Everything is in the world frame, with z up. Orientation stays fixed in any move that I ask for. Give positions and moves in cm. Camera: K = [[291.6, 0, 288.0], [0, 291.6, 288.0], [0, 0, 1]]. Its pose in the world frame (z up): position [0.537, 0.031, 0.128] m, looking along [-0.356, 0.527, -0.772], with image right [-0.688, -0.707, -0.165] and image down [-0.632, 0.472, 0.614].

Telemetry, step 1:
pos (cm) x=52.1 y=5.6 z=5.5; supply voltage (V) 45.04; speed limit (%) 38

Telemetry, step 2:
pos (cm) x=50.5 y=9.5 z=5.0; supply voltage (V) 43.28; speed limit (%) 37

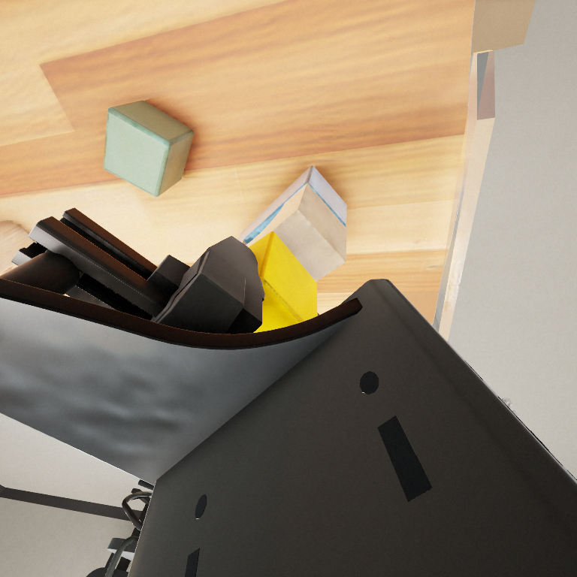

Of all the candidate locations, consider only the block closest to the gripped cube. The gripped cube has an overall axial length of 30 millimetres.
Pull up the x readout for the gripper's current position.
50.5 cm
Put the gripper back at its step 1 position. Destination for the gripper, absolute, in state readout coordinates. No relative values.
x=52.1 y=5.6 z=5.5
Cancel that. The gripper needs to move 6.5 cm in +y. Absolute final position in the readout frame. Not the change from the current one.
x=50.5 y=16.0 z=5.0
